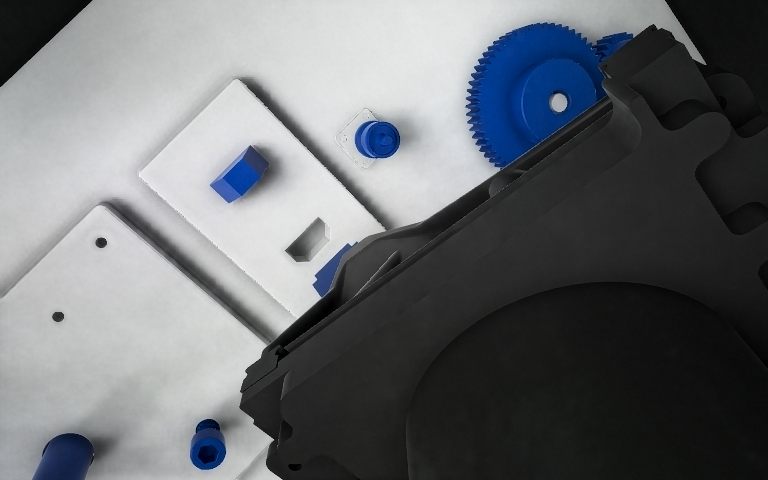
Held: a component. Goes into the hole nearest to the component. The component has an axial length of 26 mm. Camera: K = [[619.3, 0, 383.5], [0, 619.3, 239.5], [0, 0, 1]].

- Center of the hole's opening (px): (311, 242)
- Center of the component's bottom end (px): (338, 266)
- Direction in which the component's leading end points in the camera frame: [-0.32, -0.23, 0.92]
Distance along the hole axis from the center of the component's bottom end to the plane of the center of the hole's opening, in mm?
Can't tell exactly when looking along the axis: probably 15 to 40 mm. A look from the side would help.
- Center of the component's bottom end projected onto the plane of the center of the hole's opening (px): (326, 254)
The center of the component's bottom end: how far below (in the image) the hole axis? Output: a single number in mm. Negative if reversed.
5
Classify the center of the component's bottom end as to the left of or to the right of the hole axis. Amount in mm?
6 mm right
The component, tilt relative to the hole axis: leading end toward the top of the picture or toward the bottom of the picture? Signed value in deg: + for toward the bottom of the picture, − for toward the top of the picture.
-4
